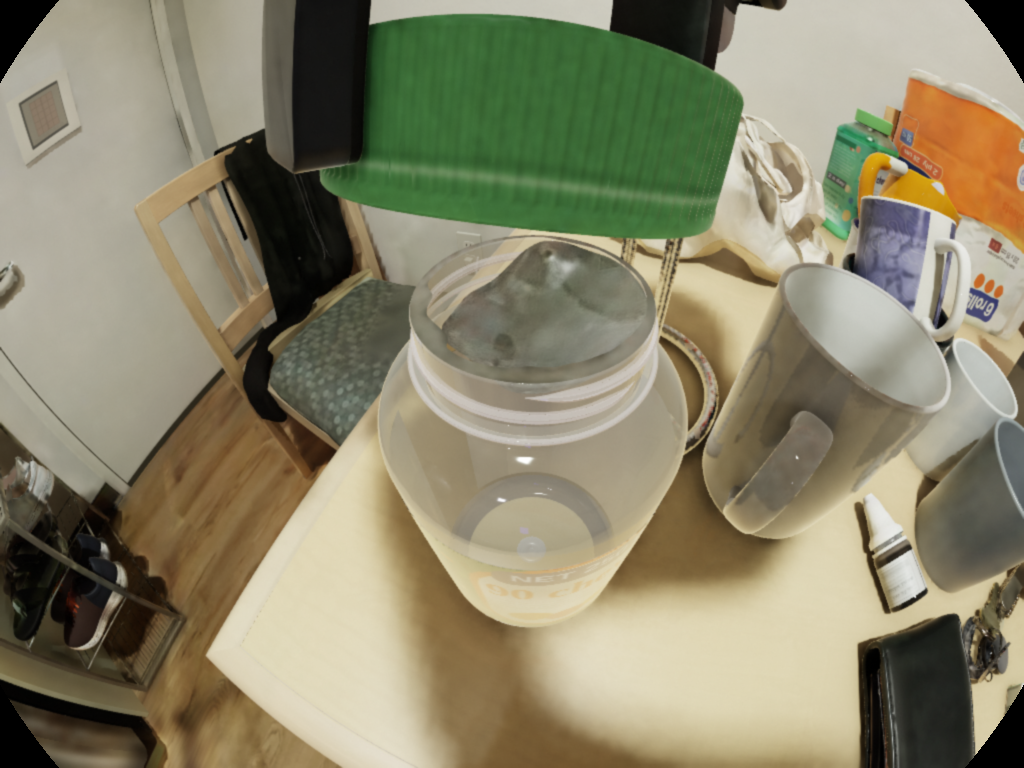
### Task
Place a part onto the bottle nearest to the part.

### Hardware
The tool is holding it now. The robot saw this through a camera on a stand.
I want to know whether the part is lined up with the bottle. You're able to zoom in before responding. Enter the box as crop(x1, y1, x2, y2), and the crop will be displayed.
crop(200, 0, 810, 610)
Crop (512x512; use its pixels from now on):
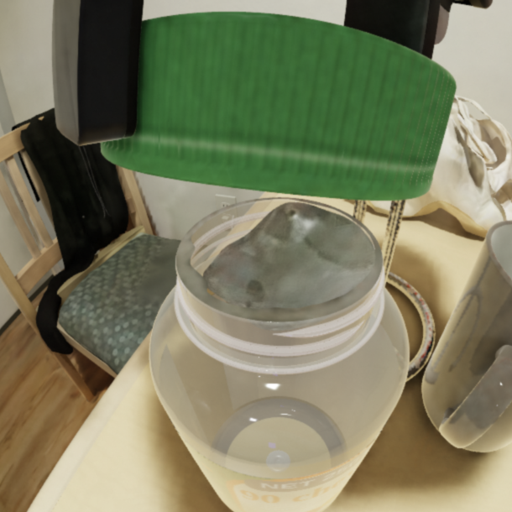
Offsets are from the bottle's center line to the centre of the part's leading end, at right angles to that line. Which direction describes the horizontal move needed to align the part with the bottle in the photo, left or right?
Right
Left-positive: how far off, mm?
1.8 mm
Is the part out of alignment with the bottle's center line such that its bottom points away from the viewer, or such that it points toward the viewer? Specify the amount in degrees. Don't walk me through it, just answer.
9° toward
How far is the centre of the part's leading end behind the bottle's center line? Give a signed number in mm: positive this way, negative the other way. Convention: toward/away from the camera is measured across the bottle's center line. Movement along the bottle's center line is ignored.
-3.8
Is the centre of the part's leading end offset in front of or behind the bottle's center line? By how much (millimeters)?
3.8 mm in front
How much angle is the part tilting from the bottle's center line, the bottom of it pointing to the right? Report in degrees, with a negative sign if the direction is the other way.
-8
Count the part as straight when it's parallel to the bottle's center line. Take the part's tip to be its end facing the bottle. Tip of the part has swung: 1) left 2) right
1
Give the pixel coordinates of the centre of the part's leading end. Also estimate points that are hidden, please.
[268, 144]
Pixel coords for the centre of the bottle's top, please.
[279, 244]
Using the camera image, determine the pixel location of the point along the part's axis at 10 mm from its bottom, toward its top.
[275, 92]
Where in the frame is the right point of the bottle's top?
[381, 245]
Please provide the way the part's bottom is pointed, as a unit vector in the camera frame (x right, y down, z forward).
[-0.11, 0.76, 0.64]
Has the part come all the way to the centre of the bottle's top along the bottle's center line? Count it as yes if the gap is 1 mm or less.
no
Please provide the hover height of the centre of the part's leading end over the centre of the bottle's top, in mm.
25.6
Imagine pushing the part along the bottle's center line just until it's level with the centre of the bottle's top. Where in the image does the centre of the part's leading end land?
[271, 254]
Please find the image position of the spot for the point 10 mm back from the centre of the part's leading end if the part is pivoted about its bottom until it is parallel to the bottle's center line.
[266, 92]
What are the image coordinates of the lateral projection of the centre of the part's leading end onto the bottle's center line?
[277, 138]
